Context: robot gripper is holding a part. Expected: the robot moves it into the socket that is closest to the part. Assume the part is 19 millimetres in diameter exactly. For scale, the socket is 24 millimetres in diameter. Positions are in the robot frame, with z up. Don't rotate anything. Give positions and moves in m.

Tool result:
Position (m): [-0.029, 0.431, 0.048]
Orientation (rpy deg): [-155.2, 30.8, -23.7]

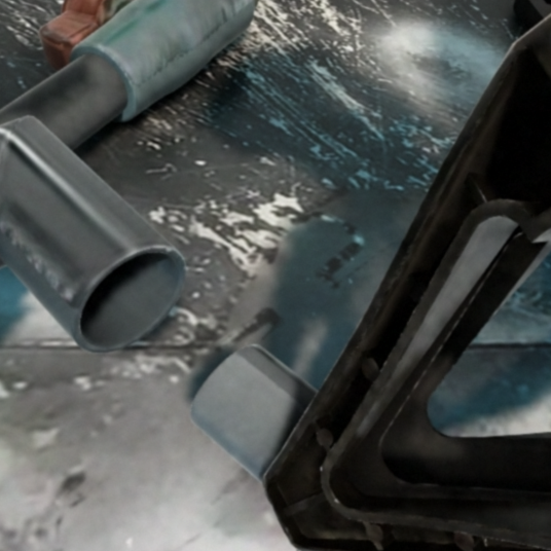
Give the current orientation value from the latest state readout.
[-155.2, 30.8, -23.7]
